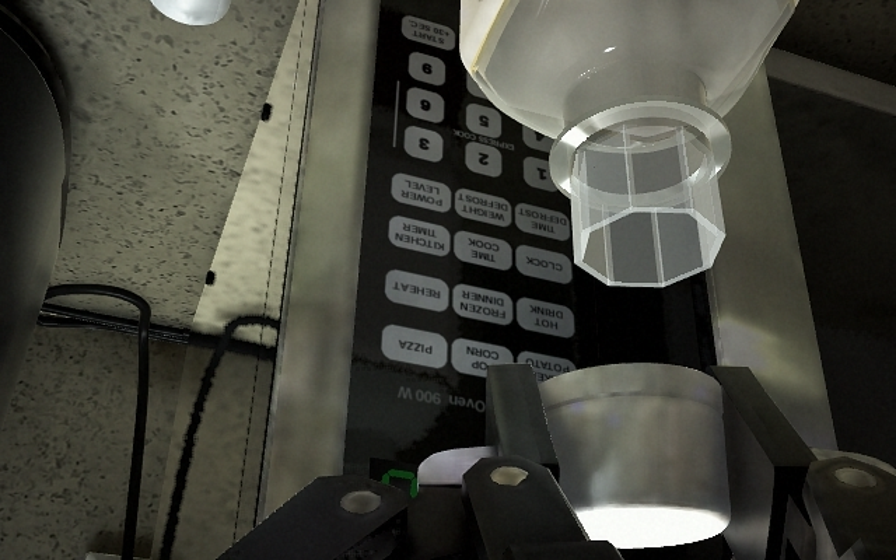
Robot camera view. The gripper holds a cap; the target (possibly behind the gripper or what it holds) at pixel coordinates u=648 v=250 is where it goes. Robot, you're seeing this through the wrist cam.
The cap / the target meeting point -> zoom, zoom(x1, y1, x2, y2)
zoom(400, 90, 870, 560)
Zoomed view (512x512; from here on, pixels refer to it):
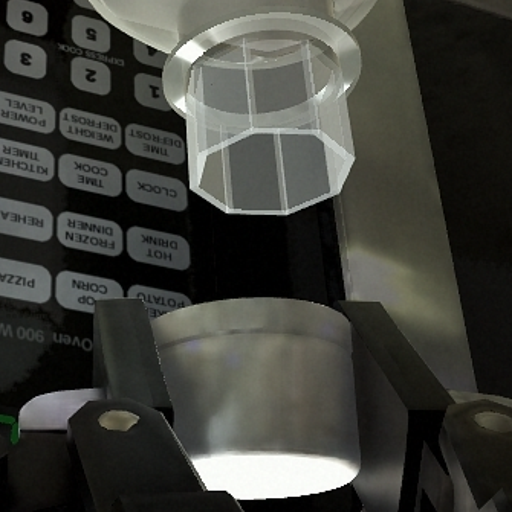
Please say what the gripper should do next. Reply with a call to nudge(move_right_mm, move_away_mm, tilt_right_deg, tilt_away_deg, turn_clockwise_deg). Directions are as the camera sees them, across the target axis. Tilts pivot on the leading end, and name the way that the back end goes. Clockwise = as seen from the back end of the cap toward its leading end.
nudge(6.4, -1.7, 0, -5, 0)
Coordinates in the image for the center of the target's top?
(270, 174)
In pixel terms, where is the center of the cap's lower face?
(242, 334)
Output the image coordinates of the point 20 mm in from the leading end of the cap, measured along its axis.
(252, 468)
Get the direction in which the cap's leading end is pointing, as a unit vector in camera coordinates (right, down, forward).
[0.00, -0.90, 0.44]
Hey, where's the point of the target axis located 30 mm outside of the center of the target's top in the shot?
(287, 346)
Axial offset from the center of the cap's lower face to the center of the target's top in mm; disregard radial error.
26.9 mm
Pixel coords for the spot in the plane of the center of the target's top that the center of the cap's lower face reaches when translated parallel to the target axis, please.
(230, 183)
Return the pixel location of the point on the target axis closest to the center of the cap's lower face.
(285, 327)
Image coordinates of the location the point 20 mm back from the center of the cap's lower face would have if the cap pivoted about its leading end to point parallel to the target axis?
(251, 464)
